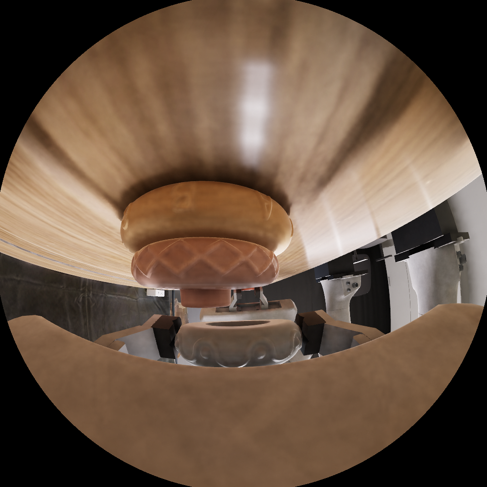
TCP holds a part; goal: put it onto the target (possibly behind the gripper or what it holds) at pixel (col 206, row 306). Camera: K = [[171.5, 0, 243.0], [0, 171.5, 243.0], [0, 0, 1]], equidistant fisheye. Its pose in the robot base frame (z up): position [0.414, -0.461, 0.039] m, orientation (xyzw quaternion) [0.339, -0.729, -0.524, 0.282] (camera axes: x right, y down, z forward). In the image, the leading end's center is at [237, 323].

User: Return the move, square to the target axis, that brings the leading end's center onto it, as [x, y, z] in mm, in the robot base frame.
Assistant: [8.1, 14.1, 0.0]

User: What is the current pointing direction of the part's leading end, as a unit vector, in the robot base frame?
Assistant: [-0.08, 0.05, -1.00]

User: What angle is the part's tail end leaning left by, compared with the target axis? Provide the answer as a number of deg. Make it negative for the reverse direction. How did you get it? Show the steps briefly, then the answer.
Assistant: Leading end at [237, 323]
20 mm back along its center line: [239, 360]
If it were straight, that would be at [240, 359]
The difference has a component of 0.9 px left
At about 2.0 px/mm, that's 0.9 / 2.0 = 0.4 mm
Its tail end leans asin(0.4 / 20) = 1° that way, so its leading end points right
Answer: 1

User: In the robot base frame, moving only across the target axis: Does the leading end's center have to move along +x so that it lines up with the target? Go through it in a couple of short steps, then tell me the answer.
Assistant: Move right ≈ -15.7 mm, along [-0.71, -0.70, 0.00]
Move to the far side ≈ 4.3 mm, along [-0.70, 0.71, 0.00]
x: -15.7 × -0.71 + 4.3 × -0.7 = 8.1 mm
Answer: Yes

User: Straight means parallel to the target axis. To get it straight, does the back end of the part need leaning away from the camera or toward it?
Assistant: Away from the camera

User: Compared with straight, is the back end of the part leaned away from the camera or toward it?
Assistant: Toward the camera

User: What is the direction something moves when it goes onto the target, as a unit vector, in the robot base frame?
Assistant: [0.00, 0.00, -1.00]
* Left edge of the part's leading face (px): [182, 323]
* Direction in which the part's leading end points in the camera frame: [-0.05, -0.93, 0.38]
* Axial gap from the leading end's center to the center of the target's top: 8.9 mm
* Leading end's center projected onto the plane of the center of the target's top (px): [237, 306]
